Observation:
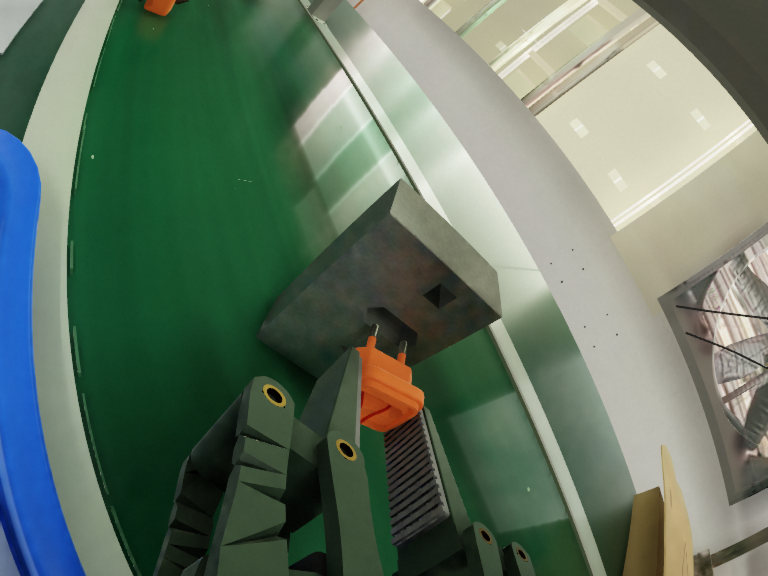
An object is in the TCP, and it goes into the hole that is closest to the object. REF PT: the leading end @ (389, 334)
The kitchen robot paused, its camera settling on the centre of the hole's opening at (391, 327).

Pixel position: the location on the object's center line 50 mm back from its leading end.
(373, 418)
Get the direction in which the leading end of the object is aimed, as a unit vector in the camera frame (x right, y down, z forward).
[0.15, -0.62, 0.77]
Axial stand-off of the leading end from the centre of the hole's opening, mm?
2.1 mm
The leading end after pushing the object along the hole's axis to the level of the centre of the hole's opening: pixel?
(390, 331)
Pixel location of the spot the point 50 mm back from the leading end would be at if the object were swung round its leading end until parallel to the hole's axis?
(371, 420)
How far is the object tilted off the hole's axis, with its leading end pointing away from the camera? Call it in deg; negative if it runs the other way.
1
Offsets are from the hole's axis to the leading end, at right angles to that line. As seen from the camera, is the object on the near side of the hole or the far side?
far
